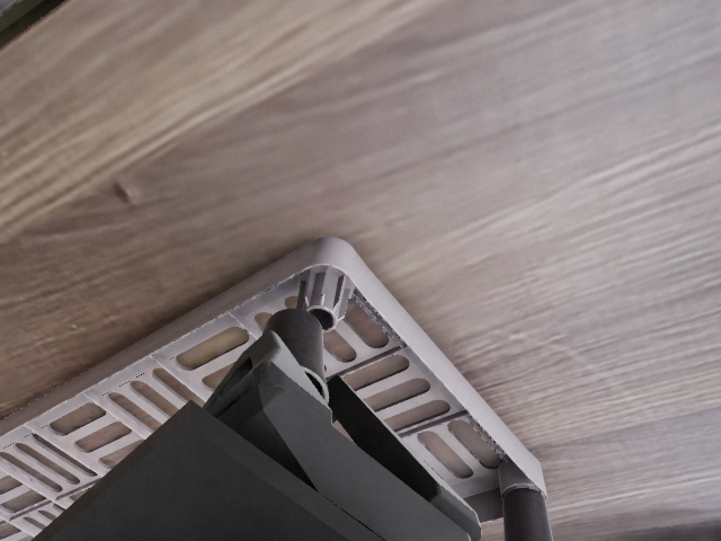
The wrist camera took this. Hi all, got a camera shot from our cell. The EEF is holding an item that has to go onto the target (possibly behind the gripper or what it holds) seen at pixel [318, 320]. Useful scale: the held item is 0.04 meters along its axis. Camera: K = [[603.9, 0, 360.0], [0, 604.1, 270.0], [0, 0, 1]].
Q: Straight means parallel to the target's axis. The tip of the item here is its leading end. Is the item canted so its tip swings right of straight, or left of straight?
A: Left
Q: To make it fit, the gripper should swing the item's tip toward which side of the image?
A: Right
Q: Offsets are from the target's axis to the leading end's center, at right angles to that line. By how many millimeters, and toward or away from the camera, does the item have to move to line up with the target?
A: 4.2 mm toward the camera.
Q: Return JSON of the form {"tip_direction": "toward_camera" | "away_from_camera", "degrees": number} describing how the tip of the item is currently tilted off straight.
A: {"tip_direction": "away_from_camera", "degrees": 12}
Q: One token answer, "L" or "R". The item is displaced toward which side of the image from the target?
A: L
